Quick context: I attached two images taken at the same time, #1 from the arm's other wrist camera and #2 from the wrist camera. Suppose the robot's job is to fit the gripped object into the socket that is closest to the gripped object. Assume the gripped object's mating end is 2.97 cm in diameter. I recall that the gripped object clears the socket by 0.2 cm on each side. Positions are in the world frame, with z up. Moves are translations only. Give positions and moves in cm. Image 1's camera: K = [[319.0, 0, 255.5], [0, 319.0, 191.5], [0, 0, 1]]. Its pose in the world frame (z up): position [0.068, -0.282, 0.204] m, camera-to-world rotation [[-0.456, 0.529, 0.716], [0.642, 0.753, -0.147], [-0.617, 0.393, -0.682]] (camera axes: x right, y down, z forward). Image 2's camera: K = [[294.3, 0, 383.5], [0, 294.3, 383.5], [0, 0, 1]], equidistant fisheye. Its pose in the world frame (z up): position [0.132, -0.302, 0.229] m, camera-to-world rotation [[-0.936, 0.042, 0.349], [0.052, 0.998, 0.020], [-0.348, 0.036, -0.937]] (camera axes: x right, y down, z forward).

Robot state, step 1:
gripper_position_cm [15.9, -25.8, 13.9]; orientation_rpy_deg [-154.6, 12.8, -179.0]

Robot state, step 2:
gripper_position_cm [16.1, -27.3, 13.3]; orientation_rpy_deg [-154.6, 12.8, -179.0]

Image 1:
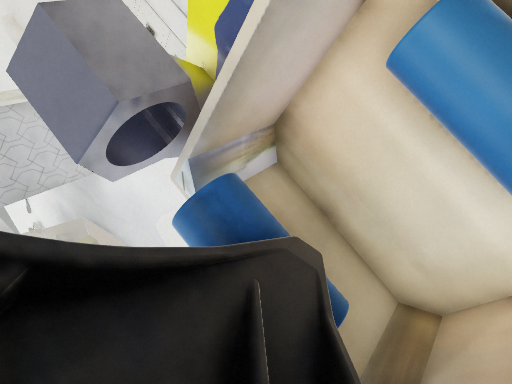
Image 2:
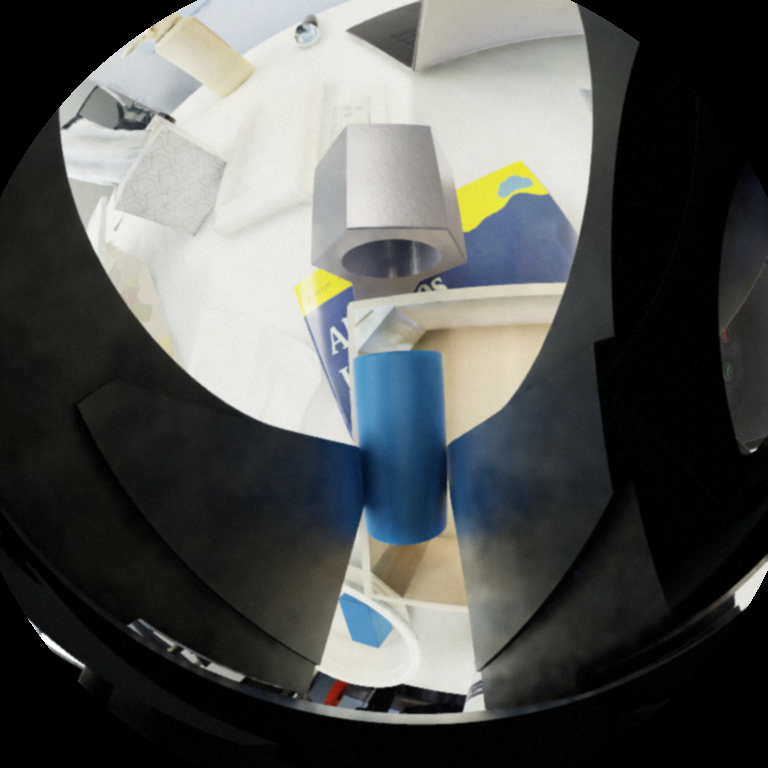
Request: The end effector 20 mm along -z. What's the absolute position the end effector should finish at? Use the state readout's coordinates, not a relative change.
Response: [16.1, -27.3, 11.3]
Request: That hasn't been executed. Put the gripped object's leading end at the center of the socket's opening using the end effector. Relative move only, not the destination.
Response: [0.0, -3.2, 0.2]
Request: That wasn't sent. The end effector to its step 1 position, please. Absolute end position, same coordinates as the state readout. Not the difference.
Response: [15.9, -25.8, 13.9]
